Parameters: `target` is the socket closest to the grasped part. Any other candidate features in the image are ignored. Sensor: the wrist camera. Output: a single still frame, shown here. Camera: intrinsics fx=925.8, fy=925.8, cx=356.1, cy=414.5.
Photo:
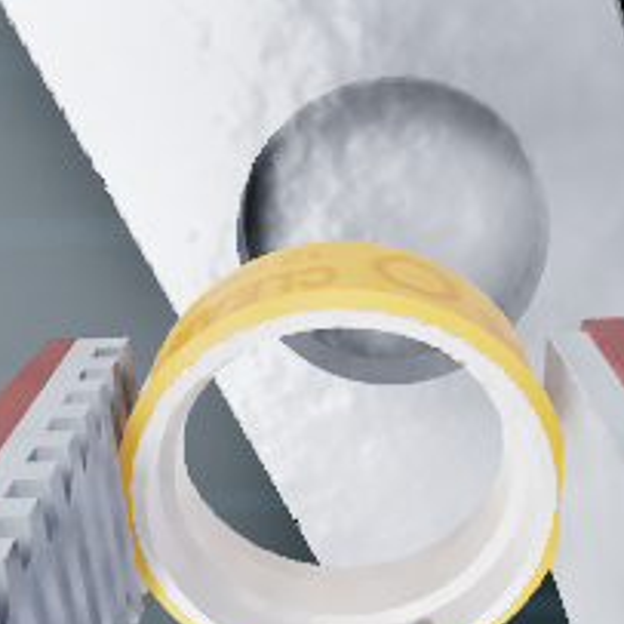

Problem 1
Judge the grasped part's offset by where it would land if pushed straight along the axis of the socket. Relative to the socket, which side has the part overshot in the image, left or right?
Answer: Left

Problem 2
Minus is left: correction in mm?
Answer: 6 mm

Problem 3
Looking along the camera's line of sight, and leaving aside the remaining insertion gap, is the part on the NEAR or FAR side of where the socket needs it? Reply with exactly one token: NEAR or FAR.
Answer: FAR
